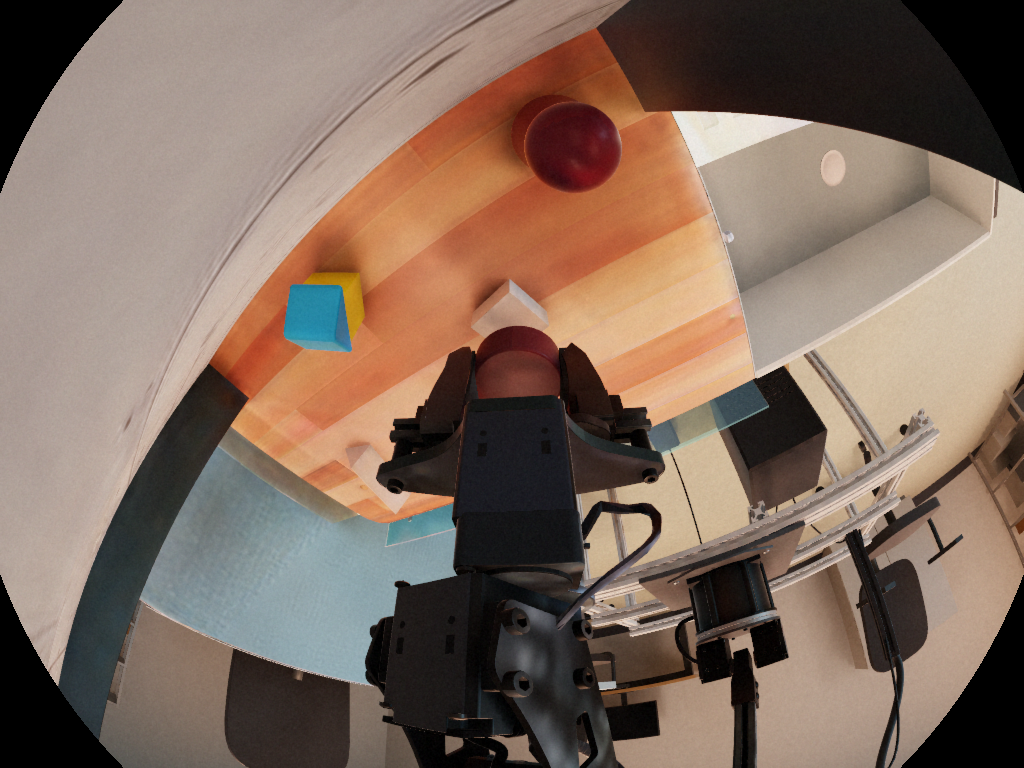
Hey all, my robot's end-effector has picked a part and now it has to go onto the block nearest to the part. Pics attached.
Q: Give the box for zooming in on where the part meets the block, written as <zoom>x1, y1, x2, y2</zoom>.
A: <zoom>450, 240, 600, 390</zoom>
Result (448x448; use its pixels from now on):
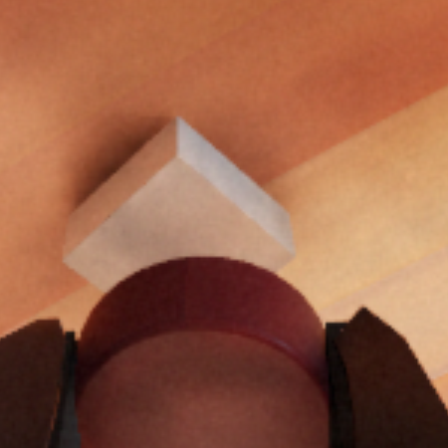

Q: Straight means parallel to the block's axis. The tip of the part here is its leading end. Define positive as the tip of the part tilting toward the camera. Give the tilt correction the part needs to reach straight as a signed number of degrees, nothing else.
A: 2

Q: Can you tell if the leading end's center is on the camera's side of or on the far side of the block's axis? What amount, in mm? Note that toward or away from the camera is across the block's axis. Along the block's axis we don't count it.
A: 2.9 mm to the far side

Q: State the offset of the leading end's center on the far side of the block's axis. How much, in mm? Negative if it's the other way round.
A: 2.9

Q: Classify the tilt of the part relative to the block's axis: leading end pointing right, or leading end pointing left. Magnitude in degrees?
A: 1° right

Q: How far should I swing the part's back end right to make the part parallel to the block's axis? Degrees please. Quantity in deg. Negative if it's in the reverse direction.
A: 1

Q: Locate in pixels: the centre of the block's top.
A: [178, 258]

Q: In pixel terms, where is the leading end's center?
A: [203, 362]

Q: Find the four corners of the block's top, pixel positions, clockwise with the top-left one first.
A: [59, 261], [177, 152], [298, 257], [179, 352]

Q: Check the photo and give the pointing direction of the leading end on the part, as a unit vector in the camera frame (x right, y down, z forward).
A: [0.00, -0.64, 0.77]

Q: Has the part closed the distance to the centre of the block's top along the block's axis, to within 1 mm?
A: No

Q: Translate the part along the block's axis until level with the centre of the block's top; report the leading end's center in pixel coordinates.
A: [200, 271]

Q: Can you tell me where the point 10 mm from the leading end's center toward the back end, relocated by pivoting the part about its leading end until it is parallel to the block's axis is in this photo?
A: [204, 403]
